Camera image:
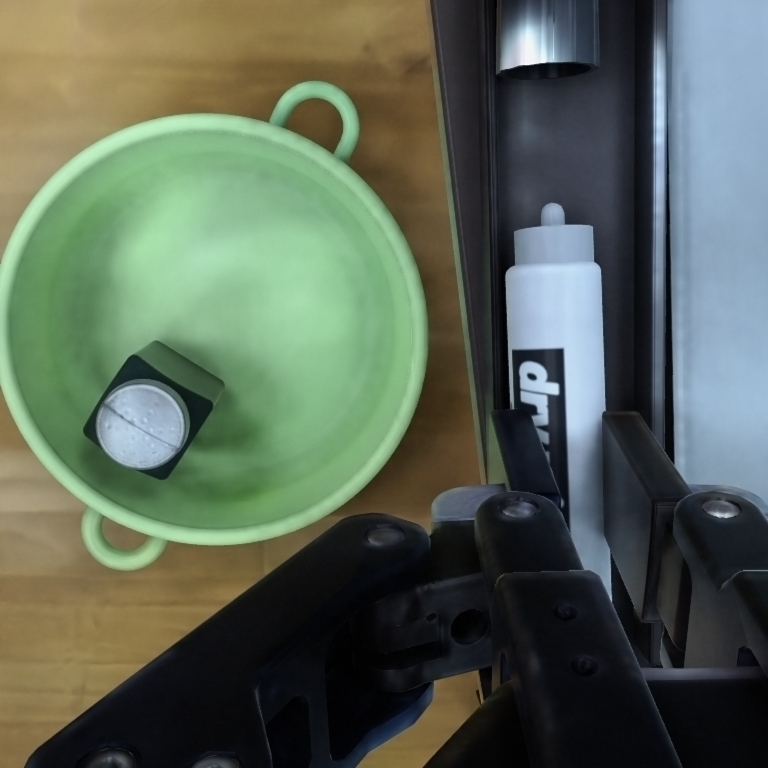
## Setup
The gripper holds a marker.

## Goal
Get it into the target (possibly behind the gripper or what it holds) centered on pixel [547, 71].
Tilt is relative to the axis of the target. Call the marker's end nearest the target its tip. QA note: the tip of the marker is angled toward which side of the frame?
Left
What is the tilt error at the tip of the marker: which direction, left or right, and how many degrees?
Left, 1.6°
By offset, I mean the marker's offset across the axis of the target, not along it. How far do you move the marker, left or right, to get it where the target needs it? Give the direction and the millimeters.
0.7 mm left
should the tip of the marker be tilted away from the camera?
no
